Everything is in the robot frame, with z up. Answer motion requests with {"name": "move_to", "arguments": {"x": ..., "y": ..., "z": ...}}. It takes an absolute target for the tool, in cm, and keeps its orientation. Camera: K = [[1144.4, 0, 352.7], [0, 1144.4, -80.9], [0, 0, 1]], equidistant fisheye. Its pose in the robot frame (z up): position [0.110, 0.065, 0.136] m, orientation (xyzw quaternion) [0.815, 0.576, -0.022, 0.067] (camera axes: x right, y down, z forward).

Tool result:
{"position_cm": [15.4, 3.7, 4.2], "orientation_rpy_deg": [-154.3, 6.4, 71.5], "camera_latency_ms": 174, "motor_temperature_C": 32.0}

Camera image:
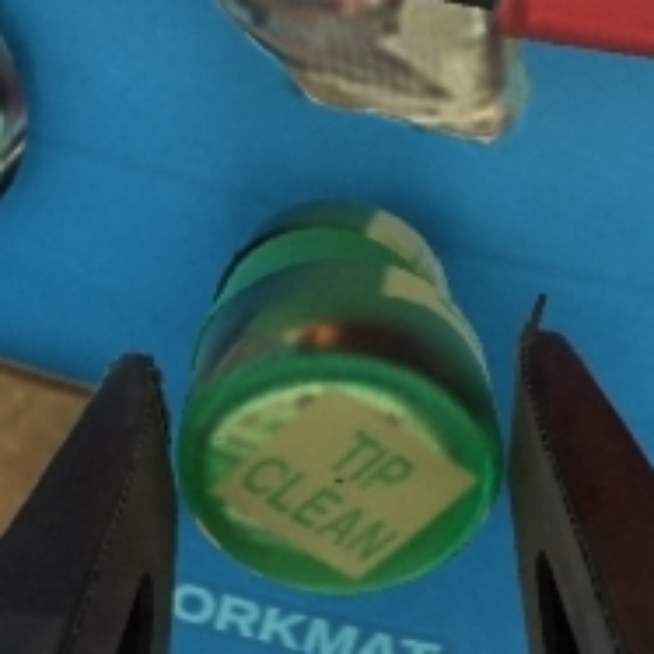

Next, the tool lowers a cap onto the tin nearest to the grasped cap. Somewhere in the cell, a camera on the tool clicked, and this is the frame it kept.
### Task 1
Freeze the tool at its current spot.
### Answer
{"name": "move_to", "arguments": {"x": 15.4, "y": 3.7, "z": 4.2}}
